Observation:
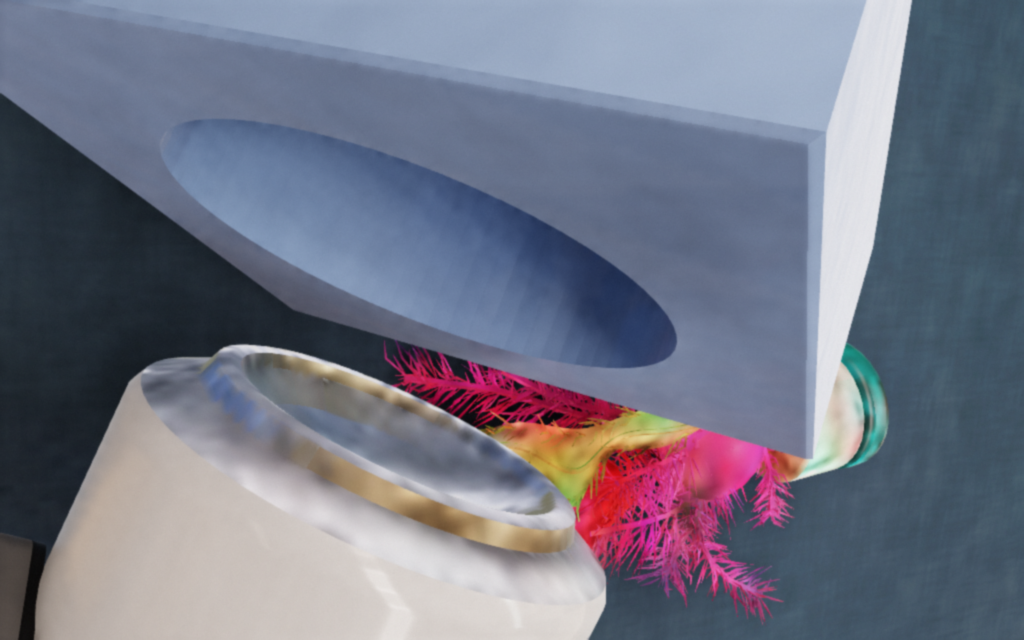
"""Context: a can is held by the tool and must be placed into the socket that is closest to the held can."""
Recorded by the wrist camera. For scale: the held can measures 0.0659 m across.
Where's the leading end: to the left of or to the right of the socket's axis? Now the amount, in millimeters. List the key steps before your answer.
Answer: Leading end at (403, 426), socket at (419, 264)
Gap along the axis ≈ 21.2 mm
Pushed straight in, it lands at (461, 279)
Its miss has a component of 44.5 px right
Scale that way ≈ 7.47 px/mm
Offset = 44.5 / 7.47 = 6.0 mm
Final answer: right, 6.0 mm

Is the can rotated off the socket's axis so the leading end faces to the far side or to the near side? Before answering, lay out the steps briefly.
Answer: If it were straight, the can would be seen about 84° from end-on
It's seen about 102° from end-on
Its tail end leans 102 - 84 = 18° to the far side, so its leading end points to the near side
Final answer: near side
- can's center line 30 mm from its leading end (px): (305, 630)
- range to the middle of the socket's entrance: 13.5 cm
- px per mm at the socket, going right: 7.5
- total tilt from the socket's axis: 18°
